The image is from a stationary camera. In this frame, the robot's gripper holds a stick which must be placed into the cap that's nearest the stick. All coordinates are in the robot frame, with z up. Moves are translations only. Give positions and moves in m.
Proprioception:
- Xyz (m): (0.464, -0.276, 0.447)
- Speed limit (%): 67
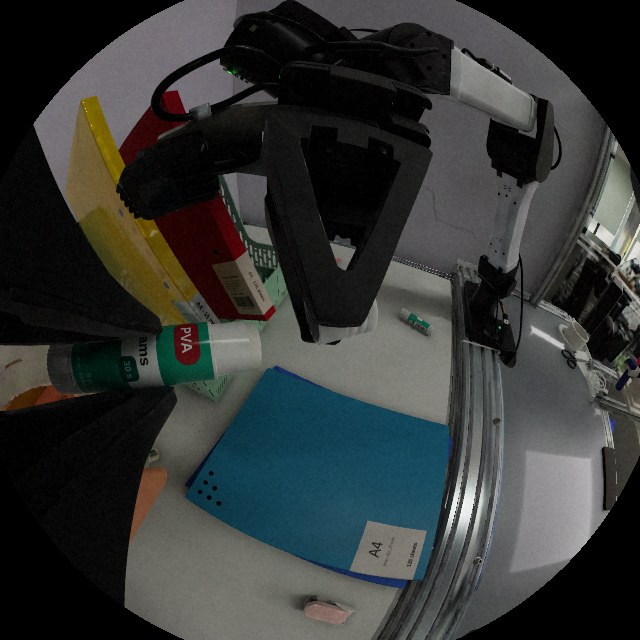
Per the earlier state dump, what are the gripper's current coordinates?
(0.464, -0.276, 0.447)
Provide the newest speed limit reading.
67%
